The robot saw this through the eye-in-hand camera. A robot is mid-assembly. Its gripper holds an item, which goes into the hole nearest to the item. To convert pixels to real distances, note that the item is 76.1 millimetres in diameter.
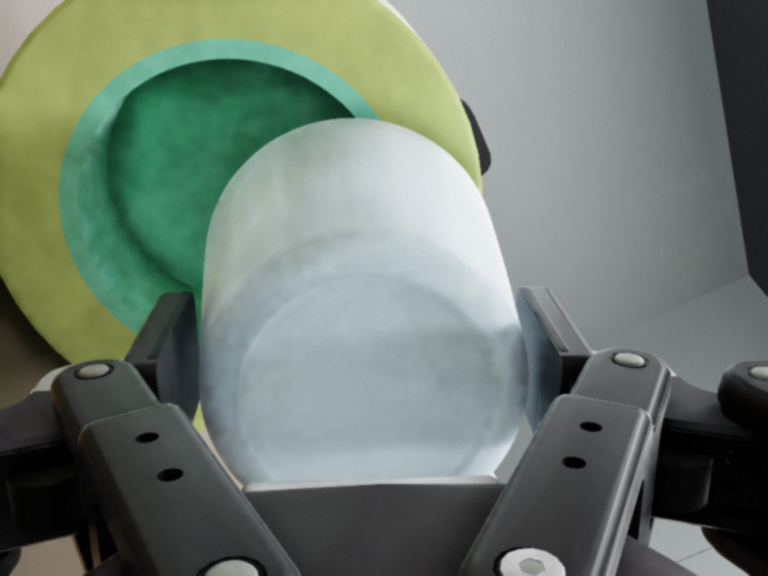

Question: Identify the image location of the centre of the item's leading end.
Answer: [352, 264]
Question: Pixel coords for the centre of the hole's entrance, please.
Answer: [237, 216]
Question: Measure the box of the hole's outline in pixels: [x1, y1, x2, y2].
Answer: [77, 59, 390, 351]
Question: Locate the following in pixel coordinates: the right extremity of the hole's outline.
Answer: [390, 225]
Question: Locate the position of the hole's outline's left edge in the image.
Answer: [78, 207]
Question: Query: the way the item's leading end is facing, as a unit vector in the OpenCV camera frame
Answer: [-0.07, -0.31, 0.95]
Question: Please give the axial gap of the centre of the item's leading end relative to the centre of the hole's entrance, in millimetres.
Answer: 4.7 mm
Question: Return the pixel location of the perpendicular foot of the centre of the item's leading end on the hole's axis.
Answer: [235, 222]
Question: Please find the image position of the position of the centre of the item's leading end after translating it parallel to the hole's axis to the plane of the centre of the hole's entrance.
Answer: [351, 257]
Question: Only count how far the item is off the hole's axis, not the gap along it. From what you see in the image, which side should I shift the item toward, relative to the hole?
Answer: The left
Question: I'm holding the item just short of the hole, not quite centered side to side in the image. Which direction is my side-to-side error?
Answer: Rightward.
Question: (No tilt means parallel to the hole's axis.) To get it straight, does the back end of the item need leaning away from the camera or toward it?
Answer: Away from the camera
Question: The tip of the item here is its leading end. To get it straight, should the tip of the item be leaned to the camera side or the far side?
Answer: Lean it 7° to the camera side.
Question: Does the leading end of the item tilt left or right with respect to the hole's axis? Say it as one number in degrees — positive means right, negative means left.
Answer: 1
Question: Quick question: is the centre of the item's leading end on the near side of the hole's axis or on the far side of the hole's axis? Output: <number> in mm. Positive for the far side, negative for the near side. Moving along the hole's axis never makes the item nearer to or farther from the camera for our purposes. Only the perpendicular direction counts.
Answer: 9.8
